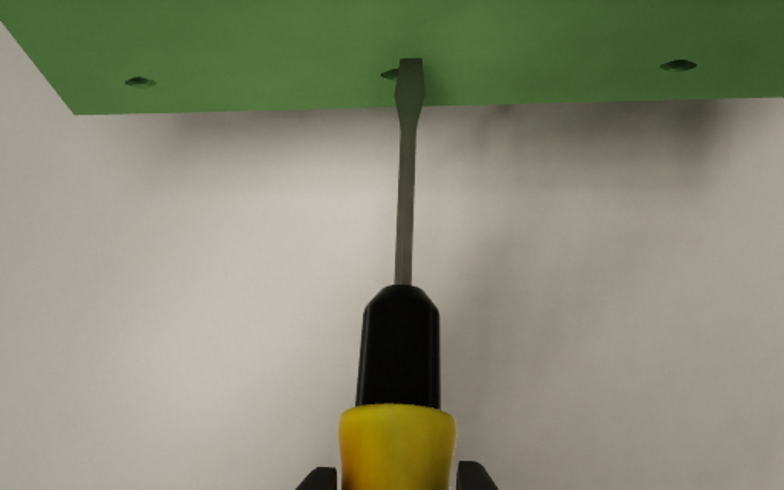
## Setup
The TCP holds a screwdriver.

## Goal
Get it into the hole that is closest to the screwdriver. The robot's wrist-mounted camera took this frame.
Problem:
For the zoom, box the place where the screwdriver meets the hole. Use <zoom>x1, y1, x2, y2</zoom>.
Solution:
<zoom>310, 0, 530, 220</zoom>
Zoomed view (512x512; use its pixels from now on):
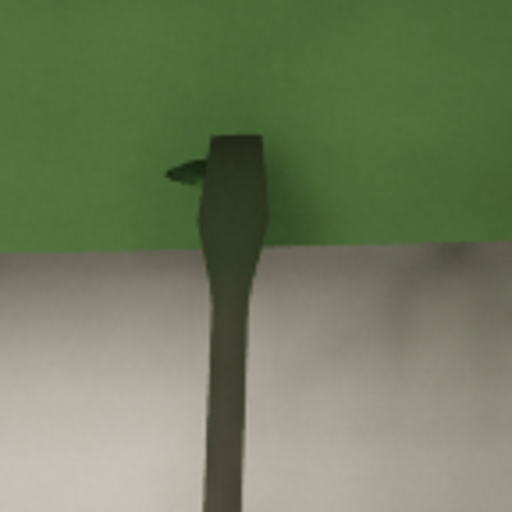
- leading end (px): (236, 136)
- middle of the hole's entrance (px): (204, 173)
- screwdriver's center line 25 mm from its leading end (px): (226, 412)
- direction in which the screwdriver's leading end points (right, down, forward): [0.04, -0.90, 0.43]
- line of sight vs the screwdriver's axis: 51 deg
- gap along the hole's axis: 1.9 mm
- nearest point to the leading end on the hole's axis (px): (203, 192)
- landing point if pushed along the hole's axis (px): (237, 116)
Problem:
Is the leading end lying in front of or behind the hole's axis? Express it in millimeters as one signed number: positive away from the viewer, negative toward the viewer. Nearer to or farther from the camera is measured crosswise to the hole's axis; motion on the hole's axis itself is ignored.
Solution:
-7.3
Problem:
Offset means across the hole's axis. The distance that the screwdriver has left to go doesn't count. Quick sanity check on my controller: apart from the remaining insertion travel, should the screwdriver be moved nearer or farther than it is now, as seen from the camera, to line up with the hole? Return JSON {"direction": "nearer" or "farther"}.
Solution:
{"direction": "farther"}
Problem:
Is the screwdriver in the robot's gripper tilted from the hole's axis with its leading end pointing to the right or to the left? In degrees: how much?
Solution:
left, 1 deg
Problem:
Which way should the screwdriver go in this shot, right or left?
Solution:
It should go left.
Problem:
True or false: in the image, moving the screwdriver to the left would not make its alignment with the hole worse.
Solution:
True
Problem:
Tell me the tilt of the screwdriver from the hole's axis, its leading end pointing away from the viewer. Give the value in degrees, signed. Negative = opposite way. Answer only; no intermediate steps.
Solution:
-1
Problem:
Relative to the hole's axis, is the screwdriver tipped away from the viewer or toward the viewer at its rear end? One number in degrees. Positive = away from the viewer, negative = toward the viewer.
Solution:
1
